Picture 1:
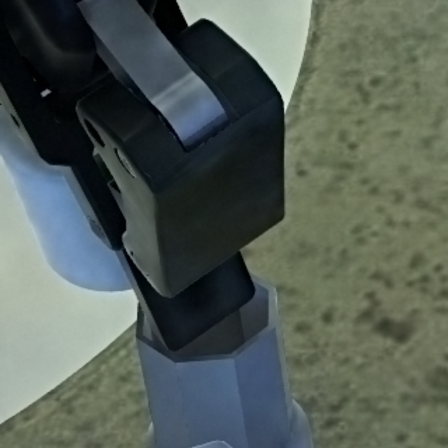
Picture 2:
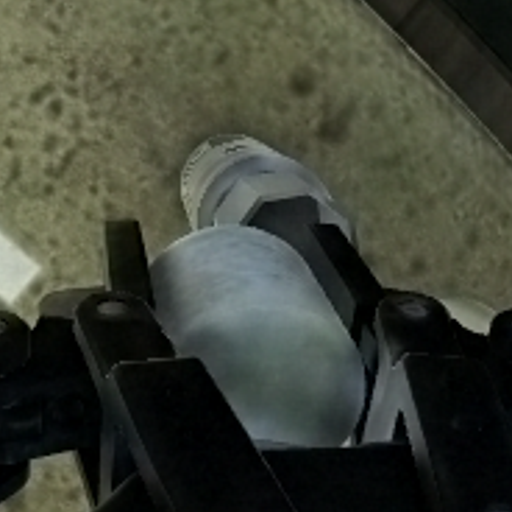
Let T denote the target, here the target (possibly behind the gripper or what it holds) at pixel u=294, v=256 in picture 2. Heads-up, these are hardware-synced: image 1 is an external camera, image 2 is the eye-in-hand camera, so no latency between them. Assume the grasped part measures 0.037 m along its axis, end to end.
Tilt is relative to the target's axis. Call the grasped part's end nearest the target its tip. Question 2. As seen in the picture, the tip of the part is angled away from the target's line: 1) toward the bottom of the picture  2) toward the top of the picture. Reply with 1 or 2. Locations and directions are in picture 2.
2
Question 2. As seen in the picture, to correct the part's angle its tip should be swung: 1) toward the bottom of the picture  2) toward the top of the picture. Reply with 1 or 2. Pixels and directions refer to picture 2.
1
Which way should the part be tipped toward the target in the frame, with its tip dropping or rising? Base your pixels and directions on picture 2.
dropping
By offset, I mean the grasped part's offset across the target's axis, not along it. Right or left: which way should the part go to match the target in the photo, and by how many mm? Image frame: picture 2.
Right, 16 mm
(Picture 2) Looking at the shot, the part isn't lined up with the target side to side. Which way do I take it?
Right
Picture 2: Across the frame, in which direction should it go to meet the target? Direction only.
right
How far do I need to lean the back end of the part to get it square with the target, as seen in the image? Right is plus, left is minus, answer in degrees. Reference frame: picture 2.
-3°
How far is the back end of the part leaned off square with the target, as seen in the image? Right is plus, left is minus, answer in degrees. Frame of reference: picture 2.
3°
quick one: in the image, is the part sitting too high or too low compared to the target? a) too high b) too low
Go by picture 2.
b
